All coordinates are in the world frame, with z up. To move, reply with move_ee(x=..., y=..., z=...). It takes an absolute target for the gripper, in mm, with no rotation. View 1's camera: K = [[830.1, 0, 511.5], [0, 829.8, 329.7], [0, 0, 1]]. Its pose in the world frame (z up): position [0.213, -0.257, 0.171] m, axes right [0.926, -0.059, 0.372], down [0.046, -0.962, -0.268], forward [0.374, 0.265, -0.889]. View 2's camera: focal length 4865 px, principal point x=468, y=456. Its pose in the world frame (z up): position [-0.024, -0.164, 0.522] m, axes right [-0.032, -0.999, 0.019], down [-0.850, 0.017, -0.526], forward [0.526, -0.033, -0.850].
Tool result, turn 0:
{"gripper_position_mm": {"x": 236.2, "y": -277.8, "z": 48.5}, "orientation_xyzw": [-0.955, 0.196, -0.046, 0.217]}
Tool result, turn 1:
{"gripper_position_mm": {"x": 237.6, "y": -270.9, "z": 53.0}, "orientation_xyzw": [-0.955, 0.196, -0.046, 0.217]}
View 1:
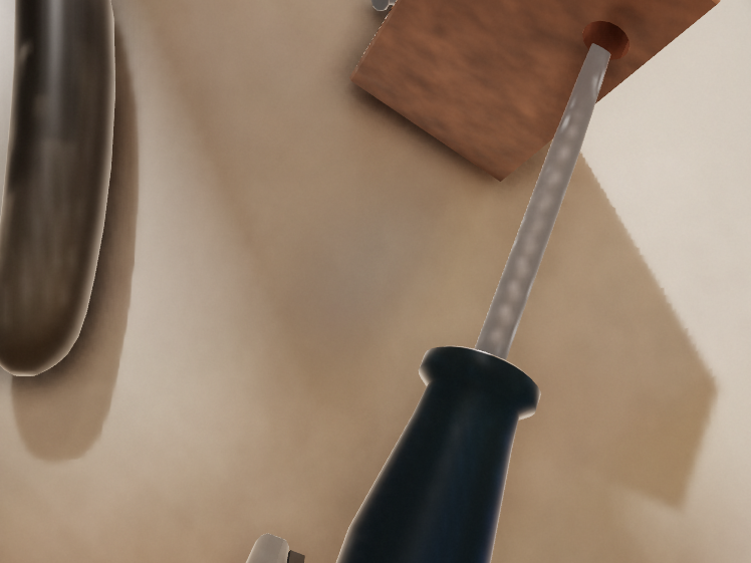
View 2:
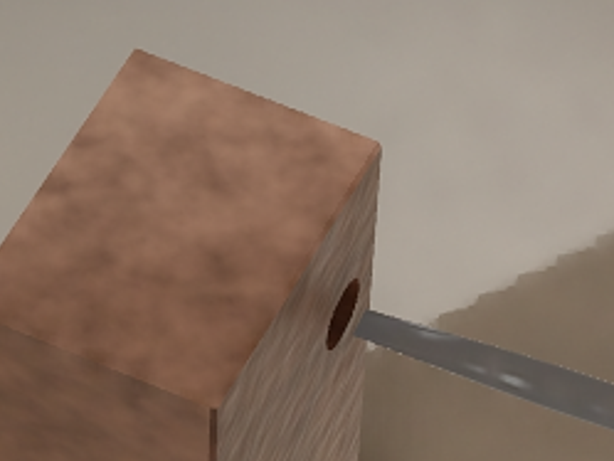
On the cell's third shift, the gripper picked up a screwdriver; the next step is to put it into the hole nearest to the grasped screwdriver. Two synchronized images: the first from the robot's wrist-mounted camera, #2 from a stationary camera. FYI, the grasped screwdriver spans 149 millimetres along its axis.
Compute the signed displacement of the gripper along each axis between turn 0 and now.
{"x": 1.4, "y": 6.9, "z": 4.5}
